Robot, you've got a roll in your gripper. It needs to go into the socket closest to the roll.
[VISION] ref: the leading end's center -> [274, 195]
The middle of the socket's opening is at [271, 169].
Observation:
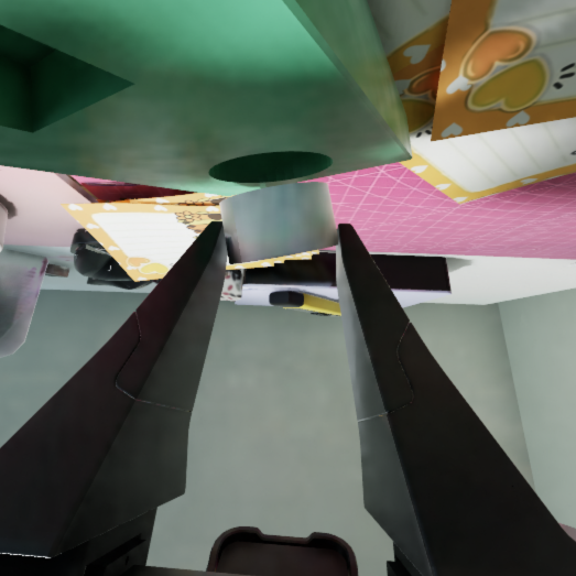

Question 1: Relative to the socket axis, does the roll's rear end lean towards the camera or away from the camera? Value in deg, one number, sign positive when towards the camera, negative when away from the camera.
-1
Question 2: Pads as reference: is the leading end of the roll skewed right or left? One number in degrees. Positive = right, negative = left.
-11
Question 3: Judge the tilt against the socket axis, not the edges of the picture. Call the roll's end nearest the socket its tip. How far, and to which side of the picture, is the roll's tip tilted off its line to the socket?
4° to the left
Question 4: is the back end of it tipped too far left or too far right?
right
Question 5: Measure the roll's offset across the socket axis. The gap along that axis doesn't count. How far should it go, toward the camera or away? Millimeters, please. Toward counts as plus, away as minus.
+10.9 mm
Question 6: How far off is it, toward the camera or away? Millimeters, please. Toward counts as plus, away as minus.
-10.9 mm
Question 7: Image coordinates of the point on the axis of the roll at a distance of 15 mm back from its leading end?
[282, 242]
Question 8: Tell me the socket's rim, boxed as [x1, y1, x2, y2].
[208, 151, 332, 182]
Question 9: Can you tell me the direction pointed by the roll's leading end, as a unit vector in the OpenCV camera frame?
[-0.18, -0.98, 0.08]
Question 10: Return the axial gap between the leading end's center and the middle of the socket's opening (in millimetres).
5.7 mm
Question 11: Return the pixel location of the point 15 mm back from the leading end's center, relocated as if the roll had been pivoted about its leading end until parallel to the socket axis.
[278, 242]
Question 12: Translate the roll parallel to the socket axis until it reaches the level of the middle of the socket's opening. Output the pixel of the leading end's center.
[272, 177]
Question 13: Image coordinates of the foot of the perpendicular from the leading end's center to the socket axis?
[273, 189]
